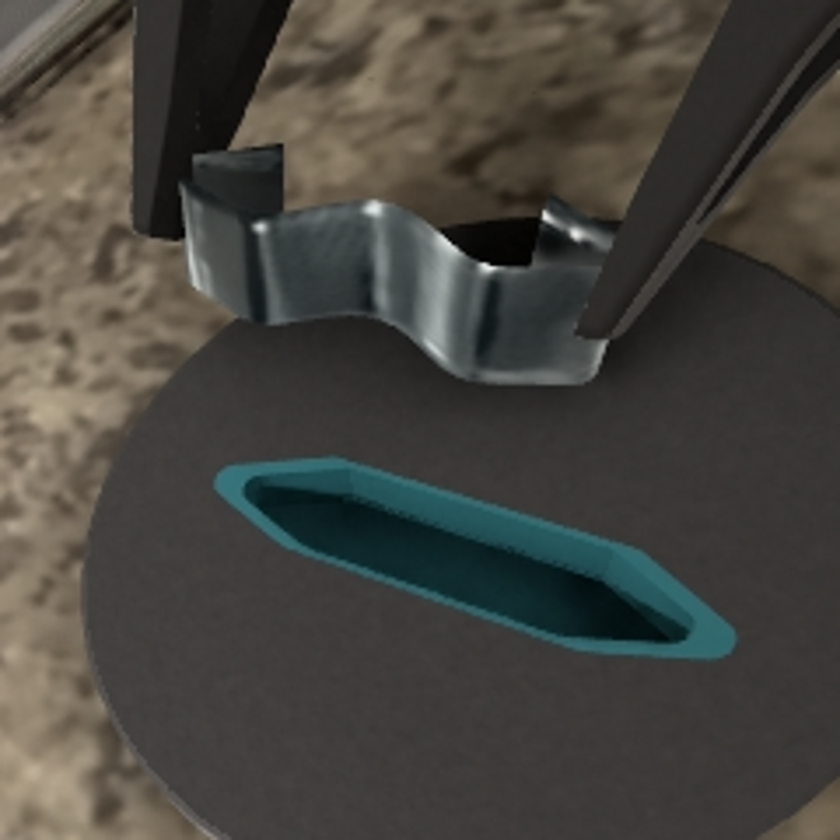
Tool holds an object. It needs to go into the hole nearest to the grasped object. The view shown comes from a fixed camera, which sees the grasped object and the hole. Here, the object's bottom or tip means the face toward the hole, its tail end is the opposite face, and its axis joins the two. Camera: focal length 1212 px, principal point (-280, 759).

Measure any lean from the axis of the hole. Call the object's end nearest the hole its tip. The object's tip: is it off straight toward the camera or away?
Toward, by 7°.

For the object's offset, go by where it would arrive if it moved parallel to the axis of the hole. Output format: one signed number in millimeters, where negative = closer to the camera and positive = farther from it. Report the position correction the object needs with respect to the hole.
-37

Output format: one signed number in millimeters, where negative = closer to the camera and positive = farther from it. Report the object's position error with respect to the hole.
37

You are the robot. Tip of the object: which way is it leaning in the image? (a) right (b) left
b

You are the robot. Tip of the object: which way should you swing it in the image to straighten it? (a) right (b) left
a

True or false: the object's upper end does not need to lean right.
true

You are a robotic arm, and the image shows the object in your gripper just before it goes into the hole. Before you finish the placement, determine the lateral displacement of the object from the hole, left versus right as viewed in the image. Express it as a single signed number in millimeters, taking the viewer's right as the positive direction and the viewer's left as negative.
-8 mm

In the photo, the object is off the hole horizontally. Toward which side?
The left side

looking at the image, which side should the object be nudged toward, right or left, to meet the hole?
right
